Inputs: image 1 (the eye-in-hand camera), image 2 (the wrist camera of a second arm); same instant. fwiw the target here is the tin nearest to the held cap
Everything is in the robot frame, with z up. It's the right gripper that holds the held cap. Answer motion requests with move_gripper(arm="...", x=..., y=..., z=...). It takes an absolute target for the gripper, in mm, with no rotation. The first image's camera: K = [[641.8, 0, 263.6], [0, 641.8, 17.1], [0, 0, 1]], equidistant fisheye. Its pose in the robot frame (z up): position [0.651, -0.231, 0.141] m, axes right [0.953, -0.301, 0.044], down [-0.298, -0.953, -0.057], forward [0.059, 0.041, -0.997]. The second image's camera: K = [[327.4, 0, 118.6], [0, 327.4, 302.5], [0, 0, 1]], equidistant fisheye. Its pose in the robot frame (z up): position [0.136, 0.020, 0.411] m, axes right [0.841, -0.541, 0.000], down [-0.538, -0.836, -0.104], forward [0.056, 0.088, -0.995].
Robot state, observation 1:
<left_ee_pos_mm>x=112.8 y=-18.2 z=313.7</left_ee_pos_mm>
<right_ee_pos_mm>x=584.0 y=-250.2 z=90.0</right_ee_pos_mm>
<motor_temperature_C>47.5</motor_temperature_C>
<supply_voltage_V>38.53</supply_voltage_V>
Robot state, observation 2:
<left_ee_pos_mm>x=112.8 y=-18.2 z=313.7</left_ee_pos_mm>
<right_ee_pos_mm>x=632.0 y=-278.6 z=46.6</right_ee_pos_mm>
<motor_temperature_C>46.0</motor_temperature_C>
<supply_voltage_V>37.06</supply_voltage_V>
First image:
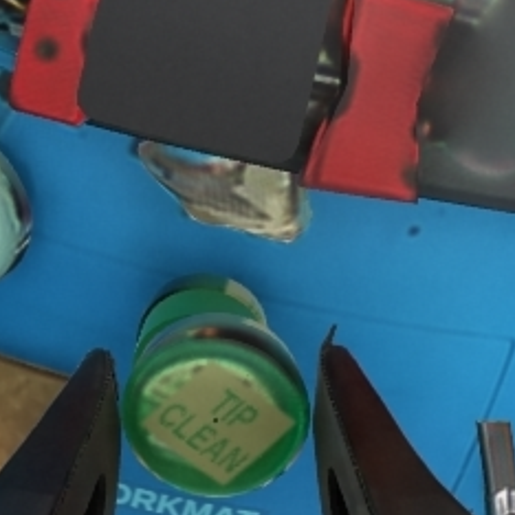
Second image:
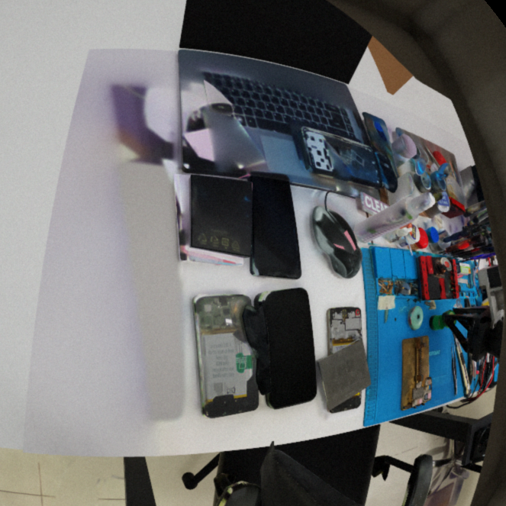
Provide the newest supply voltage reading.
37.06 V
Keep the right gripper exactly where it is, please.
move_gripper(arm="right", x=632.0, y=-278.6, z=46.6)
